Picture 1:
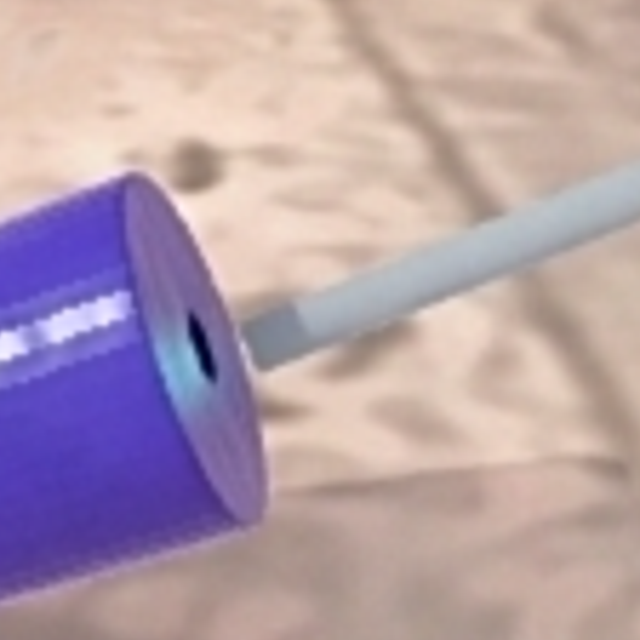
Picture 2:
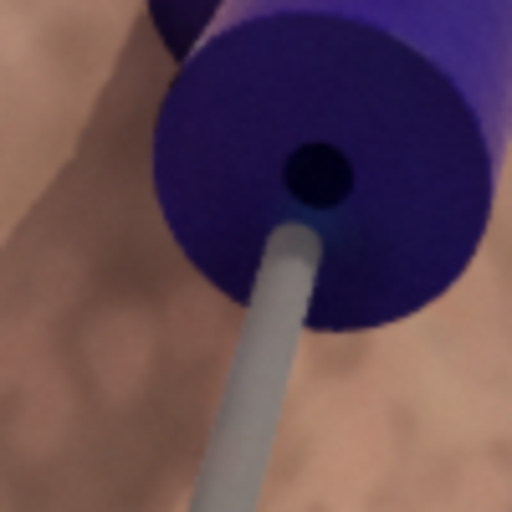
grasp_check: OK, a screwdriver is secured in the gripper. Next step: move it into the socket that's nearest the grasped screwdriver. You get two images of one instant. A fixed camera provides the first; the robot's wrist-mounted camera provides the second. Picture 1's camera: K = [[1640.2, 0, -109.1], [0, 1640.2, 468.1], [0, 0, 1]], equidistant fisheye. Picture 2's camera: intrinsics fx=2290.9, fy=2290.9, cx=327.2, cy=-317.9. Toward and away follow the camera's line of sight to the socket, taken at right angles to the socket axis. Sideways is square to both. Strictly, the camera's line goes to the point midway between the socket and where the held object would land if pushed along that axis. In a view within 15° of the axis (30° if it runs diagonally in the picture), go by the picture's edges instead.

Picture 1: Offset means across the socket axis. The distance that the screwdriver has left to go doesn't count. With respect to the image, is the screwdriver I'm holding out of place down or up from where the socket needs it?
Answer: down
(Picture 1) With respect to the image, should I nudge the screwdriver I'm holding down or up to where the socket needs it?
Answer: up
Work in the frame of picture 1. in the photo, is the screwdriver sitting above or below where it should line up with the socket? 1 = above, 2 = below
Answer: 2
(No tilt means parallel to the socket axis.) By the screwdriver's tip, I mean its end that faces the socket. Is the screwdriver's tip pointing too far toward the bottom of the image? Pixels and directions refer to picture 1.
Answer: Yes
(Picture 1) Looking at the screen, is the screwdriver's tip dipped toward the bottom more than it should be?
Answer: Yes
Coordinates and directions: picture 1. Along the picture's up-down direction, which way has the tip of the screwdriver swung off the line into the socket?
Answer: Downward
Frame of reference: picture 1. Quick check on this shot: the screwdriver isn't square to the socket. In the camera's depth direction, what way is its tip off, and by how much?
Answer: Toward the camera, 5°
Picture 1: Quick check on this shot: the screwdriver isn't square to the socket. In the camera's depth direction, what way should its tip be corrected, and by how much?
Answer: Away from the camera, 5°
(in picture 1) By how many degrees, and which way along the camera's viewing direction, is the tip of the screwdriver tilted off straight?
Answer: 5° toward the camera
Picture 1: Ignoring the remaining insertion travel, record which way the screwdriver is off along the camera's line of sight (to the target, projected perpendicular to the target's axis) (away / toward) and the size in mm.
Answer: Away, 6.2 mm
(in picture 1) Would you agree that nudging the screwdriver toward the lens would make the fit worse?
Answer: No
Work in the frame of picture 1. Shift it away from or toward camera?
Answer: Toward
